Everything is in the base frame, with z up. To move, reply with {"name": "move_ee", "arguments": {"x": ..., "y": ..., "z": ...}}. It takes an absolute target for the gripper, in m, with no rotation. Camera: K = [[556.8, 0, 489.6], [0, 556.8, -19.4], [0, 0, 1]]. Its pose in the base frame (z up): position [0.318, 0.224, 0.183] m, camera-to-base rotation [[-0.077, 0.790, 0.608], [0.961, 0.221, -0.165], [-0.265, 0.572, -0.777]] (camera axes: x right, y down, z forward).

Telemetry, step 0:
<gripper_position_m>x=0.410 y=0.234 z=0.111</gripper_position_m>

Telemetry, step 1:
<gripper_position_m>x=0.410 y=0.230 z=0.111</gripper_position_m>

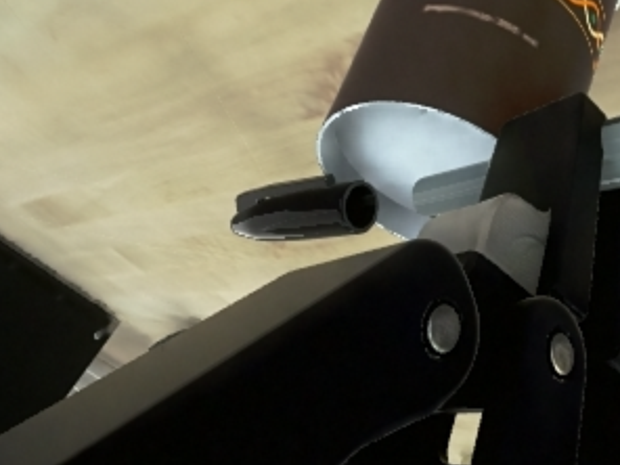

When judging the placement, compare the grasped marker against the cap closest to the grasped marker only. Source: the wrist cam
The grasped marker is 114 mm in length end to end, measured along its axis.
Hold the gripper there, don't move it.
{"name": "move_ee", "arguments": {"x": 0.410, "y": 0.230, "z": 0.111}}
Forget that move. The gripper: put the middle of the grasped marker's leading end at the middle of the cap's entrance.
{"name": "move_ee", "arguments": {"x": 0.420, "y": 0.213, "z": 0.113}}
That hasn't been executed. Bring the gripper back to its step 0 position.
{"name": "move_ee", "arguments": {"x": 0.410, "y": 0.234, "z": 0.111}}
